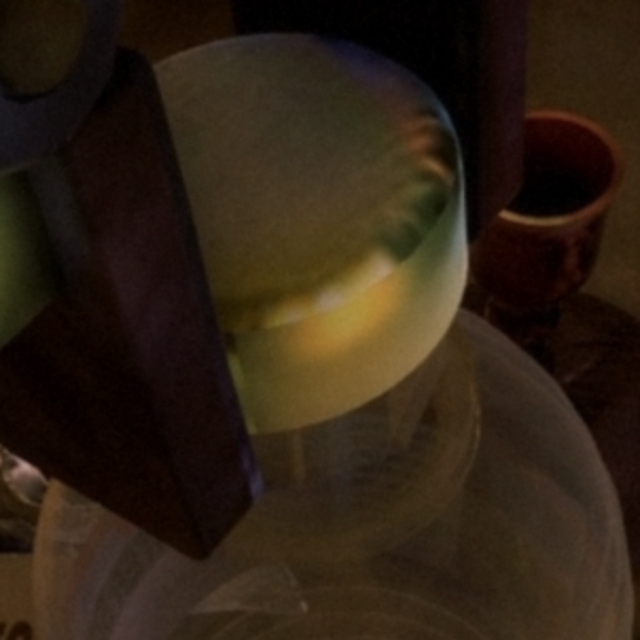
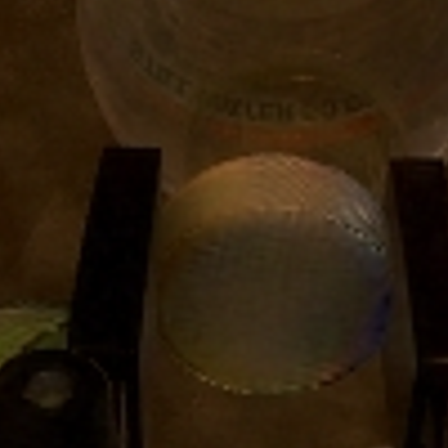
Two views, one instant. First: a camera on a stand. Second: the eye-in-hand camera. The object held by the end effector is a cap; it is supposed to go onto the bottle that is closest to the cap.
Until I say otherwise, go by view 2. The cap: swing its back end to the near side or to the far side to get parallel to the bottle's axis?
far side
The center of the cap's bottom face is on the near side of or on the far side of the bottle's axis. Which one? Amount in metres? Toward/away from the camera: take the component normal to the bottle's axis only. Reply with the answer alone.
far side, 0.0001 m
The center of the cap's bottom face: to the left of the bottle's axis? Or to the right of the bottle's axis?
left
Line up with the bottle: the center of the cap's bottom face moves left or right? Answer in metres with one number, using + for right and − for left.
0.0031
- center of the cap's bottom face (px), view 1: (265, 276)
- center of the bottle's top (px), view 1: (295, 314)
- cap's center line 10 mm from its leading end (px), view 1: (243, 171)
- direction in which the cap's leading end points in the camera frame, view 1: [0.18, 0.52, 0.83]
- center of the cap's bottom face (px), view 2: (272, 253)
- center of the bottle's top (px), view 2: (296, 211)
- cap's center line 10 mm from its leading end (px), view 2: (273, 307)
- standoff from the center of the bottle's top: 0.0077 m
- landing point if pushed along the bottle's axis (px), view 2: (271, 212)
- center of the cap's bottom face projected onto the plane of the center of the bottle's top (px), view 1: (274, 342)
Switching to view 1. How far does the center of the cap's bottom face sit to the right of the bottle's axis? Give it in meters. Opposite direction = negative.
-0.0019
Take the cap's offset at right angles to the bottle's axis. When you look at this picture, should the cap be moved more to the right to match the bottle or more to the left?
right
